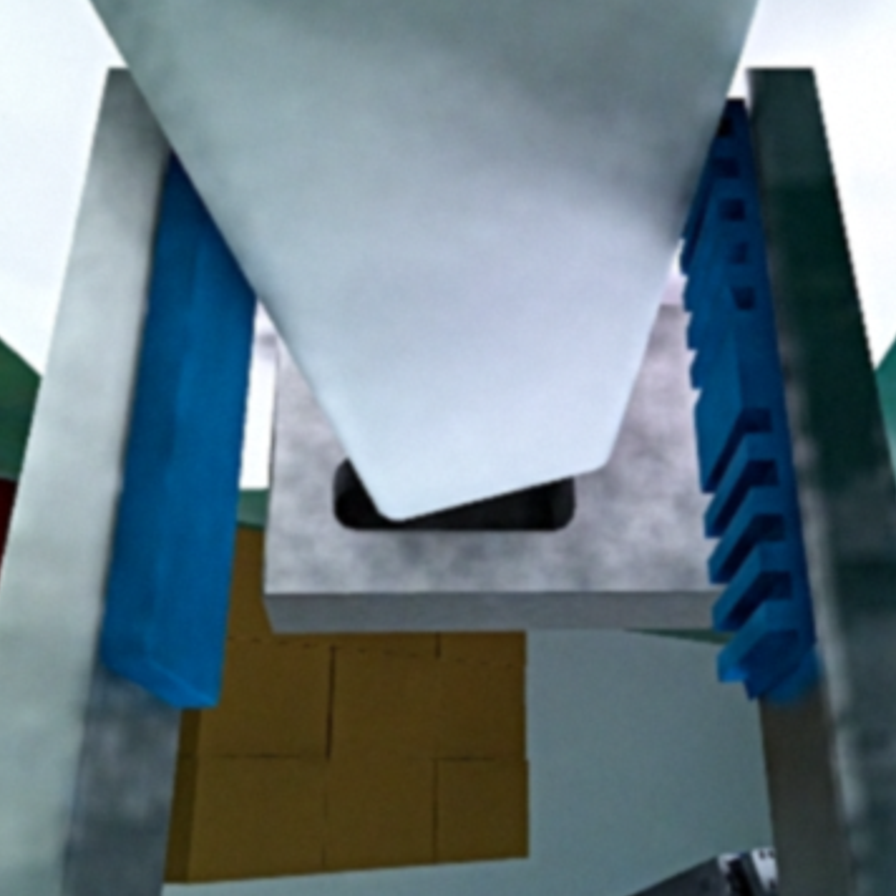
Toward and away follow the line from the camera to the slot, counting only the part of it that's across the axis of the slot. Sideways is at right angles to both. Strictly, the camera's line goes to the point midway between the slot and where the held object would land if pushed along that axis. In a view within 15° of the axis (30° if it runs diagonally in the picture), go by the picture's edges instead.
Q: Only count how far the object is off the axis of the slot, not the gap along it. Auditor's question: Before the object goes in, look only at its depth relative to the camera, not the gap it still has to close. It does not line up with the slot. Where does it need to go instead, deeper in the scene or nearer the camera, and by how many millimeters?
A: Nearer the camera, 5.2 mm
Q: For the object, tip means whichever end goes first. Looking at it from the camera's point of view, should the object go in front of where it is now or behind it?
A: front
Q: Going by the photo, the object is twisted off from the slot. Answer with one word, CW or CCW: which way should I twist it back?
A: CW
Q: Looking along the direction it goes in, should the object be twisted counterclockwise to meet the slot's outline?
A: No.
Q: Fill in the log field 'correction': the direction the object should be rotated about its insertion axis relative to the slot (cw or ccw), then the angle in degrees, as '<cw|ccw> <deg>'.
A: cw 13
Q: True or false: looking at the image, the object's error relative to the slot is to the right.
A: True
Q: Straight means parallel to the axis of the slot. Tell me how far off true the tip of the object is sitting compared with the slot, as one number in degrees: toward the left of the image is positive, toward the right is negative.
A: -7°
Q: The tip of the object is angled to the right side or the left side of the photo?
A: It is angled to the right side.
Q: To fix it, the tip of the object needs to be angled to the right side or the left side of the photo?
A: It needs to be angled to the left side.
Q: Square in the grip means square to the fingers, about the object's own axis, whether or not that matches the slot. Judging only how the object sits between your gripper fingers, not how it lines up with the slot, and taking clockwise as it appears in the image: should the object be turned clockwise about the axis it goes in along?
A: Yes
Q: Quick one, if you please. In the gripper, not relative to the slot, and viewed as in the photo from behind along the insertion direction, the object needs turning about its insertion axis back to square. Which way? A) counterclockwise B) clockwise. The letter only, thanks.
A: B
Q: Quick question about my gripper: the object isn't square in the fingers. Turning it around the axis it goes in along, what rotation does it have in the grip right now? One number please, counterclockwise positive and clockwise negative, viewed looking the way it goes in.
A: 13°
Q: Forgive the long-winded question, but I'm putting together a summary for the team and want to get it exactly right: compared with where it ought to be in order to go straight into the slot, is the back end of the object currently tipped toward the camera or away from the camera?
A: Toward
